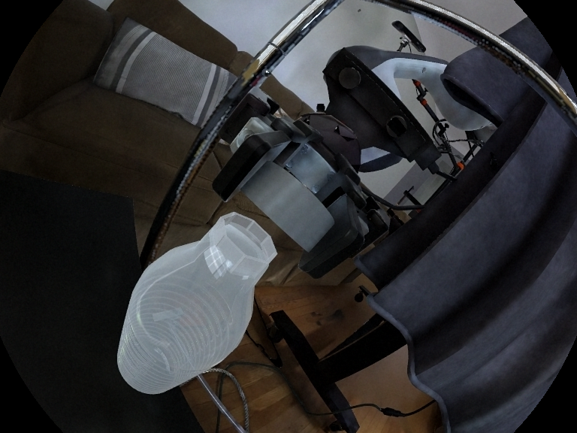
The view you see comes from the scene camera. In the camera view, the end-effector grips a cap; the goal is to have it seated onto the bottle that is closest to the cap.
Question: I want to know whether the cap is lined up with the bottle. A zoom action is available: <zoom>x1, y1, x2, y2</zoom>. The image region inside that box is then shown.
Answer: <zoom>170, 130, 360, 320</zoom>
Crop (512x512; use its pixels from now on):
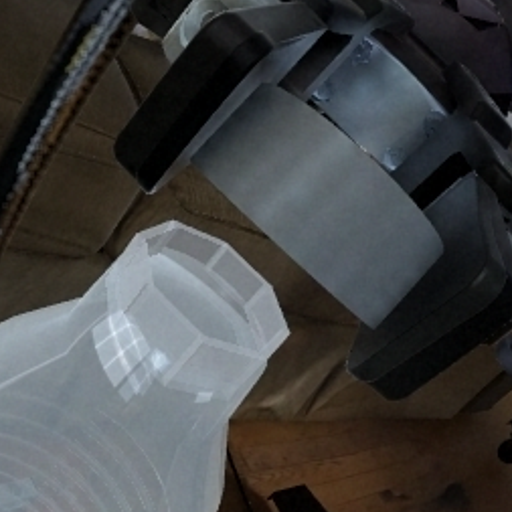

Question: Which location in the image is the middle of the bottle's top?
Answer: [215, 285]

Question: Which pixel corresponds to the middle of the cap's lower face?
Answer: [281, 244]

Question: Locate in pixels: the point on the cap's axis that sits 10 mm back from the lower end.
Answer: [338, 182]

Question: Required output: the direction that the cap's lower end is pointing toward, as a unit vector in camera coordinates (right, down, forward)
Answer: [-0.68, 0.73, -0.04]

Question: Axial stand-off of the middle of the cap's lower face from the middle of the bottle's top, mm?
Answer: 11.9 mm

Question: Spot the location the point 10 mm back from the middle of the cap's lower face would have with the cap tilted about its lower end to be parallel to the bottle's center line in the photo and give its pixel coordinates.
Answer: [335, 182]

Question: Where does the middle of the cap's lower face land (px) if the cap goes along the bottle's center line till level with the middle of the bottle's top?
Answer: [224, 309]

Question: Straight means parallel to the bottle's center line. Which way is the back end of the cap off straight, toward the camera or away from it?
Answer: Away from the camera, by 22°.

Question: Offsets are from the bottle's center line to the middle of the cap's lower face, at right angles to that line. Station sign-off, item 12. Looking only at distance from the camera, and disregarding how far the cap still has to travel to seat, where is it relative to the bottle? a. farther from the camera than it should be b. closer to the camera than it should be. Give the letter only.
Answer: b

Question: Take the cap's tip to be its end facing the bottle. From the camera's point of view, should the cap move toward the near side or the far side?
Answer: Toward the far side.

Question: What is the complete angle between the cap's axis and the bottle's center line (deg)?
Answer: 22
